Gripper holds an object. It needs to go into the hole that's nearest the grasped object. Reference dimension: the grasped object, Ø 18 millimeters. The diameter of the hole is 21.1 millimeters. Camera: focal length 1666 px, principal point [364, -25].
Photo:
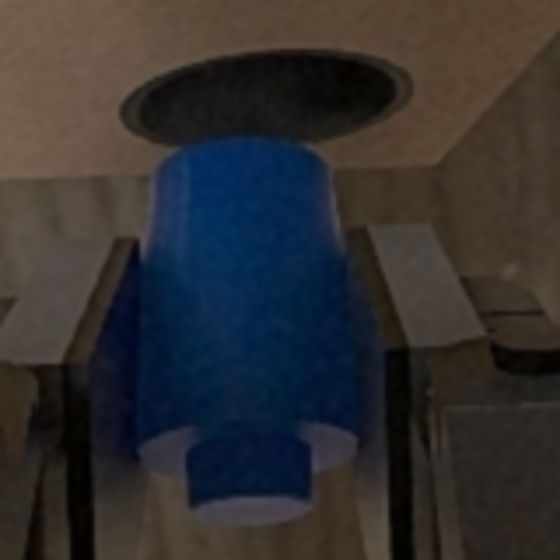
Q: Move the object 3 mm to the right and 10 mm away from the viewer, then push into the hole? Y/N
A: No. That move goes the wrong way. Swing the object's rear end 3° to the right and 7° away from the viewer, pivoting on its leading end. Shift the object 3 mm to the right and 10 mm toward the viewer. Then slide it straight in.
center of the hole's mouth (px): [268, 104]
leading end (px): [242, 174]
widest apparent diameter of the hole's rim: 261 px
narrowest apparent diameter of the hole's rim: 88 px
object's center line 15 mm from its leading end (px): [246, 344]
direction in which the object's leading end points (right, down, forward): [-0.06, -0.85, 0.52]
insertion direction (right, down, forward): [-0.11, -0.91, 0.40]
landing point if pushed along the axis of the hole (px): [239, 144]
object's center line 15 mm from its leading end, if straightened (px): [257, 350]
